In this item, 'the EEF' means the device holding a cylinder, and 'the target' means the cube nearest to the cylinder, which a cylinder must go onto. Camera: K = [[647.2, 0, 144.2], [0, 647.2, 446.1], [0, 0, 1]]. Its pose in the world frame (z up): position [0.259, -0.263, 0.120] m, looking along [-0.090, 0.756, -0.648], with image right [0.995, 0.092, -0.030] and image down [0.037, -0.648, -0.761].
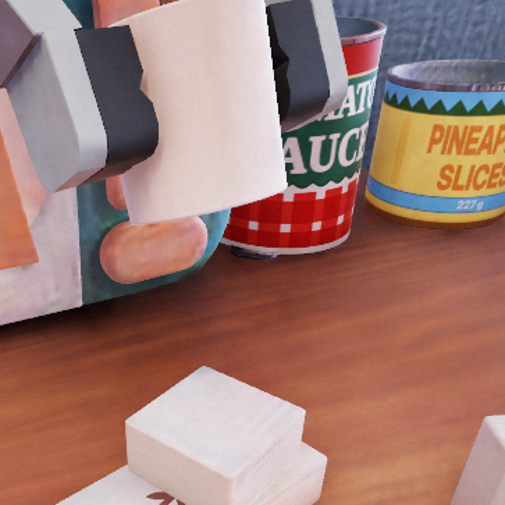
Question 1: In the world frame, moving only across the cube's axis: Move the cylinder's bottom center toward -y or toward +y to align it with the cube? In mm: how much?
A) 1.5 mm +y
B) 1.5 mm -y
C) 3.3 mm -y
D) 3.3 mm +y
C
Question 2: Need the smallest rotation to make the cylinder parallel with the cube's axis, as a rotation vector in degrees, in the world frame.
[15, 13, 0]
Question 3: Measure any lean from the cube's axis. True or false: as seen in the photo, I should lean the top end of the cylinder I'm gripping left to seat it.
False
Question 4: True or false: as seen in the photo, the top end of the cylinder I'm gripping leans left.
True
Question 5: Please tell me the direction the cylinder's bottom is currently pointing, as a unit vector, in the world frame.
[0.21, -0.25, -0.94]
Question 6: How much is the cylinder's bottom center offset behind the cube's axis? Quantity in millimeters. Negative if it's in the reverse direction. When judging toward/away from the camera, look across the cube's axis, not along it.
3.3
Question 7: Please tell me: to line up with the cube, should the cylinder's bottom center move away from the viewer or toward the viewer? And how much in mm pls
3.3 mm toward
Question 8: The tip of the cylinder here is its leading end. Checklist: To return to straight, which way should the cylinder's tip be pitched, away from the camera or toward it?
The tip should be pitched 14.7° away from the camera.
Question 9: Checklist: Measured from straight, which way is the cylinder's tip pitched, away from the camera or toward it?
The tip is pitched 14.7° toward the camera.
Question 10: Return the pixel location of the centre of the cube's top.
(215, 414)
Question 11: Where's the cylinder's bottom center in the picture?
(207, 205)
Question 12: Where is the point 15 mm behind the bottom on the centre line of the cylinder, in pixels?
(192, 116)
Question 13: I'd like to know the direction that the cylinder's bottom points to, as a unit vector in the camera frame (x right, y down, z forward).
[0.22, 0.89, 0.40]
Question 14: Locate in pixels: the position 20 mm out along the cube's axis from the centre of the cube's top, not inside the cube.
(219, 337)
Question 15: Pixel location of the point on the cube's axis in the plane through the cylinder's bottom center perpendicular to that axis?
(226, 212)
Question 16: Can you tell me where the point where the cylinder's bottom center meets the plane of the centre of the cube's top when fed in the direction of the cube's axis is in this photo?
(201, 405)
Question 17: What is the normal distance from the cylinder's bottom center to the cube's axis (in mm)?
4.7
